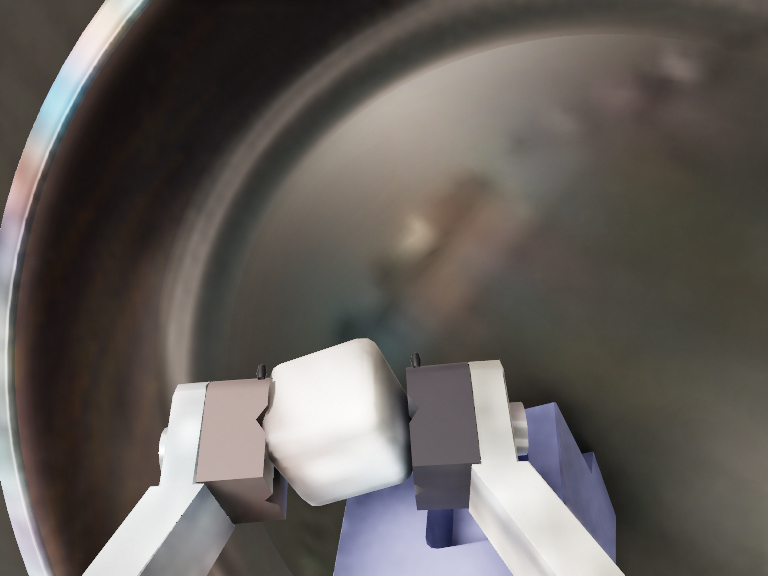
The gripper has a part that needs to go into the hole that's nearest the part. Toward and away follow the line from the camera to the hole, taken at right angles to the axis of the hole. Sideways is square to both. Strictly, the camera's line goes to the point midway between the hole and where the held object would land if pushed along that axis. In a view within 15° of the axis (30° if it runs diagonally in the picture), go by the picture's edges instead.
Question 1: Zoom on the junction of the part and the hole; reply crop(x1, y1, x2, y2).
crop(250, 216, 610, 576)
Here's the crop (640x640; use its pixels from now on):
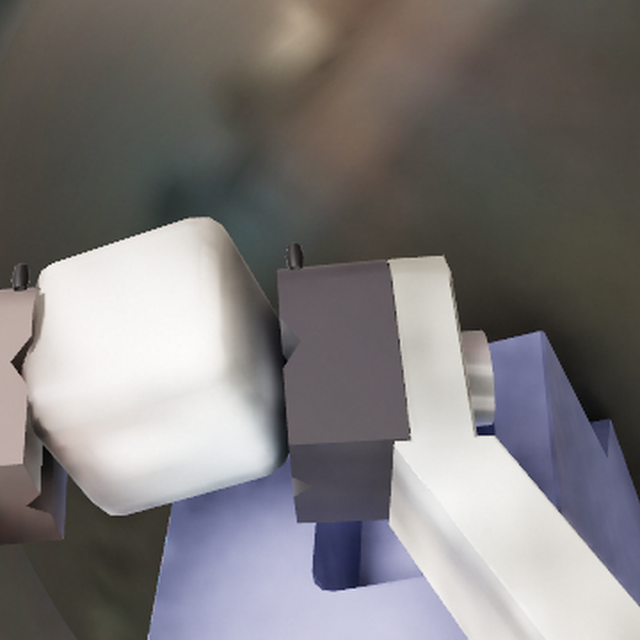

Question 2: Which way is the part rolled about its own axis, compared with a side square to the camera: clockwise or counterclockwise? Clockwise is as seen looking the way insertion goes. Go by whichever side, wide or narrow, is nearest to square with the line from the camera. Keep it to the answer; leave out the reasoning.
clockwise

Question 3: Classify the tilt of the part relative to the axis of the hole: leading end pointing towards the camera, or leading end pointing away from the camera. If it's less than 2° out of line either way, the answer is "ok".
away

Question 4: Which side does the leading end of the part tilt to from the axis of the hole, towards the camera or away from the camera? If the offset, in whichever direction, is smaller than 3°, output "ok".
away

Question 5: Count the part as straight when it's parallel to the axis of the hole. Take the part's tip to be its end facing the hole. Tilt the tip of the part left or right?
Right

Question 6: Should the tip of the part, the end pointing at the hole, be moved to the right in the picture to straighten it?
Yes

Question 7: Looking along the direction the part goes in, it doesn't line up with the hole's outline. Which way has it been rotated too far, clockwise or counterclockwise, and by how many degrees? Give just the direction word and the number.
counterclockwise 7

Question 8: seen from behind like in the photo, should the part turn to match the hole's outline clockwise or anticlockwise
clockwise
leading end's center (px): (203, 426)
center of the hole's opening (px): (404, 493)
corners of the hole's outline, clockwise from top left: (322, 434), (493, 397), (501, 563), (309, 595)
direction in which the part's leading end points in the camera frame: [0.39, 0.71, 0.58]
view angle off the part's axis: 44°
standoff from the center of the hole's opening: 20 mm
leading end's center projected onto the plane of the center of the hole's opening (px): (295, 548)
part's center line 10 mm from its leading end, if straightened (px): (150, 356)
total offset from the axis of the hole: 12 mm
